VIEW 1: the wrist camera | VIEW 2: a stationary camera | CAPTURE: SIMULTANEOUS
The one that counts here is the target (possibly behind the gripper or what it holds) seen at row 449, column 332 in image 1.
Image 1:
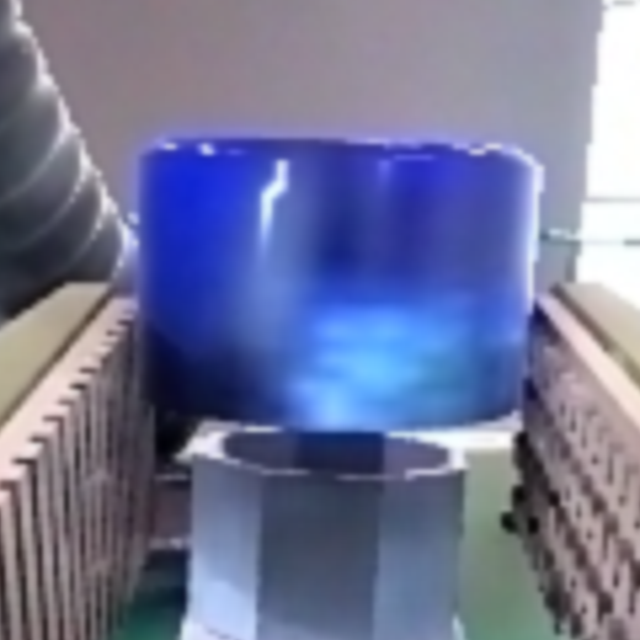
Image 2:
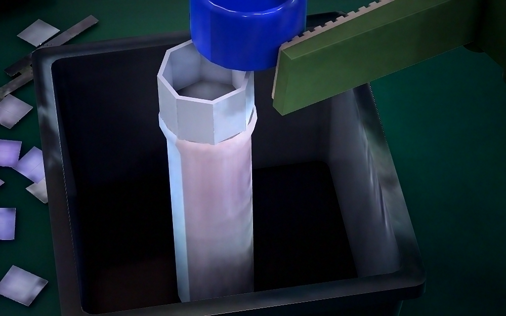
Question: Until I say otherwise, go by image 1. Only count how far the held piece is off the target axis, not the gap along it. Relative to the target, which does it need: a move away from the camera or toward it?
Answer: away
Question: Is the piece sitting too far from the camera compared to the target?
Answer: No
